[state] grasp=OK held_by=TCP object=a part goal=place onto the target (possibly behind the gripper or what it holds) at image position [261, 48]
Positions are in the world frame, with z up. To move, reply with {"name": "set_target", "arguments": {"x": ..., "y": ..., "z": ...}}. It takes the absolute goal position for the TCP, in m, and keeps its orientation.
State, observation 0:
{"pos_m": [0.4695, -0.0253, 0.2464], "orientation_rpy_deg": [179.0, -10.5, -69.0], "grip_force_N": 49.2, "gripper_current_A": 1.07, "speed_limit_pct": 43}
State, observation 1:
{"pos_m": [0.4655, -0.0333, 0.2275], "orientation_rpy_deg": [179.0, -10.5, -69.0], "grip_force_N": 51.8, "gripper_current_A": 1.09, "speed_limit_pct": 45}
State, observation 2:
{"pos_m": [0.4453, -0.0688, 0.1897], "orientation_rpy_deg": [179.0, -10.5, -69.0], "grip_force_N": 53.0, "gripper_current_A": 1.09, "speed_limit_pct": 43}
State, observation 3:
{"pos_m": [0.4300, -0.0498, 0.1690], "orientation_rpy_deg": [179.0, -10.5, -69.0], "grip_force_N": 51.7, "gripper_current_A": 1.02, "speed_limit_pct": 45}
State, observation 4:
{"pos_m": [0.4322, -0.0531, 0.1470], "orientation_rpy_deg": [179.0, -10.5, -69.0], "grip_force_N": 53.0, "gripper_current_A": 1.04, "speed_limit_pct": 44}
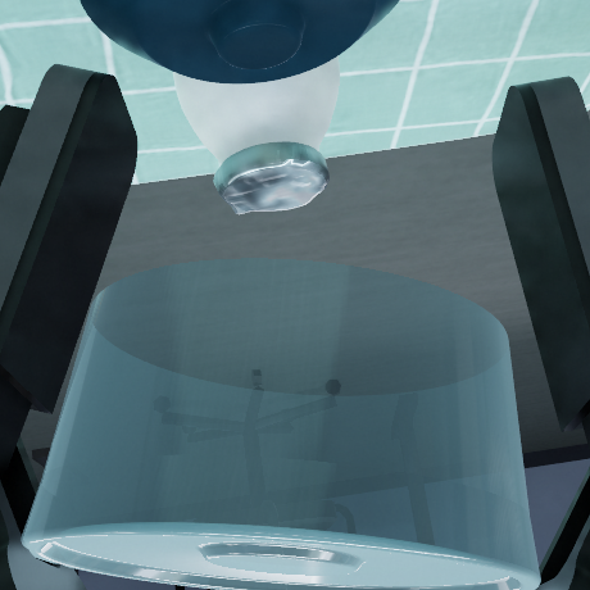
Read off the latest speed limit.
44%

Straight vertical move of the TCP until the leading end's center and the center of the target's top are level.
{"name": "set_target", "arguments": {"x": 0.4322, "y": -0.0531, "z": 0.1120}}

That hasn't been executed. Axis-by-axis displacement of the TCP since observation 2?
[-0.0131, 0.0157, -0.0427]

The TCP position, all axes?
[0.4322, -0.0531, 0.1470]

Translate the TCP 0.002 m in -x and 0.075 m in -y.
{"name": "set_target", "arguments": {"x": 0.4302, "y": -0.1281, "z": 0.1470}}
